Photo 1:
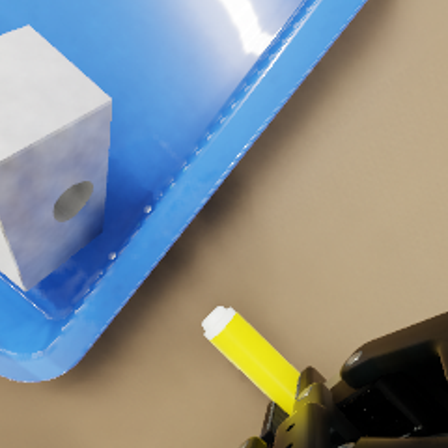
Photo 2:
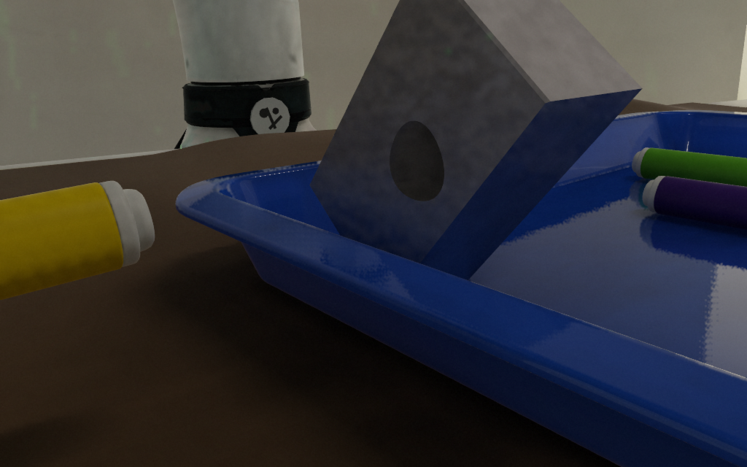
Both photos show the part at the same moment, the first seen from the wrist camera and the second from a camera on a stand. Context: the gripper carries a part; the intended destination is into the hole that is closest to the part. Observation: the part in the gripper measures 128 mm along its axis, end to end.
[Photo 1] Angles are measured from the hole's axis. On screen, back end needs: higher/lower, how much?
Higher, 3°

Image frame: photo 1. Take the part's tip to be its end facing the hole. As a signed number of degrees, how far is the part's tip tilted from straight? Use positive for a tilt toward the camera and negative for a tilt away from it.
+3°

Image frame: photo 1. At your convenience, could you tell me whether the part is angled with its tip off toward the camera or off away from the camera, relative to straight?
Toward

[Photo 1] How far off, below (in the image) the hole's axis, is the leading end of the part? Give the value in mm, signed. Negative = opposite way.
-1.6

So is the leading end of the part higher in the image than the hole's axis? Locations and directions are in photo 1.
yes

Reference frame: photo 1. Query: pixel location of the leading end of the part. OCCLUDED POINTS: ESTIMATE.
[209, 314]

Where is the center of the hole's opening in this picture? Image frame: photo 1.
[73, 201]

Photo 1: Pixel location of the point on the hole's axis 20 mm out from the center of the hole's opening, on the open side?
[113, 236]

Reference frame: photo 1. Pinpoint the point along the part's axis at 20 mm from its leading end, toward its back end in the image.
[246, 349]

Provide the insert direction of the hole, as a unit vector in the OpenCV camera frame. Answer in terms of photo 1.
[-0.75, -0.66, -0.05]

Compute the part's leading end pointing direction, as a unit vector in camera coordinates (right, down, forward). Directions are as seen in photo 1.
[-0.72, -0.69, -0.11]

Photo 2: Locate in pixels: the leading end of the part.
[146, 218]

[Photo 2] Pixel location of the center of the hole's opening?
[415, 162]

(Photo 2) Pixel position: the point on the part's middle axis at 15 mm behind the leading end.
[57, 238]

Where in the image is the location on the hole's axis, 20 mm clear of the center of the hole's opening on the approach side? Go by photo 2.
[350, 175]

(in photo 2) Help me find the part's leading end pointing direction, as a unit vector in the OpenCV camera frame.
[0.81, -0.24, 0.53]

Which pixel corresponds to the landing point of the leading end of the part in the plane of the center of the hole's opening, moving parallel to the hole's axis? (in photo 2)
[420, 164]

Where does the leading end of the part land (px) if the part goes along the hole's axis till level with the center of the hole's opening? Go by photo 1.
[75, 198]

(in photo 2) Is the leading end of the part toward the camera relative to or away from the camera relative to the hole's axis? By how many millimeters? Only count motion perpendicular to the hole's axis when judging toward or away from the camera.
toward, 1.6 mm

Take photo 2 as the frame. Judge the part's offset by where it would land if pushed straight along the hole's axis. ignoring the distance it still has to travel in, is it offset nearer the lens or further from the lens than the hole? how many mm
nearer the lens, 1.6 mm
